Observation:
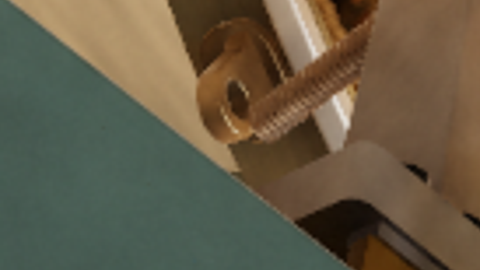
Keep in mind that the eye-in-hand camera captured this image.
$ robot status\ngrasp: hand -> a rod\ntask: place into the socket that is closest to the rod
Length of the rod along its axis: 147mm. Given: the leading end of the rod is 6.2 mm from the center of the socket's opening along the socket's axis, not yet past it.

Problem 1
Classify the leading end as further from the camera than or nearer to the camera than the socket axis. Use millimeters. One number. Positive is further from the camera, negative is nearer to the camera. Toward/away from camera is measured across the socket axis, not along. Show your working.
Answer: Leading end at (258, 127), socket at (239, 99)
Gap along the axis ≈ 6.2 mm
Pushed straight in, it lands at (225, 139)
Its miss has a component of 26.2 px nearer to the camera
Scale that way ≈ 3.02 px/mm
Offset = 26.2 / 3.02 = 8.7 mm
So: -8.7
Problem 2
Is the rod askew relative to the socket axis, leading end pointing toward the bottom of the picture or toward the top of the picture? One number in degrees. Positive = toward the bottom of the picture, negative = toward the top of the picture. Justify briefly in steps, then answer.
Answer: Leading end at (258, 127)
10 mm back along its center line: (305, 92)
If it were straight, that would be at (313, 107)
The difference has a component of 17.1 px toward the top of the picture
At about 6.76 px/mm, that's 17.1 / 6.76 = 2.5 mm
Its rear end leans asin(2.5 / 10) = 14° that way, so its leading end points toward the bottom of the picture
So: +14
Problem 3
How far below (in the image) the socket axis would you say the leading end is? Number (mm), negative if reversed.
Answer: +5.1
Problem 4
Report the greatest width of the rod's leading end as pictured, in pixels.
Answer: 41 px
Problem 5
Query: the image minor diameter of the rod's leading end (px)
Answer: 20 px
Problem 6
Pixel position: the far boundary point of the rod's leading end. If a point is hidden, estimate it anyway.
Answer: (267, 123)
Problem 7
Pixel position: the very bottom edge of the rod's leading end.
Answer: (269, 145)
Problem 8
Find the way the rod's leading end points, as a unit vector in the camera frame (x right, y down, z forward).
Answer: [-0.72, 0.62, 0.33]
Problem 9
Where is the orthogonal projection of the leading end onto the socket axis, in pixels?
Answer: (271, 87)
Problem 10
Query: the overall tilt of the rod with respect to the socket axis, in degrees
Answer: 15 degrees
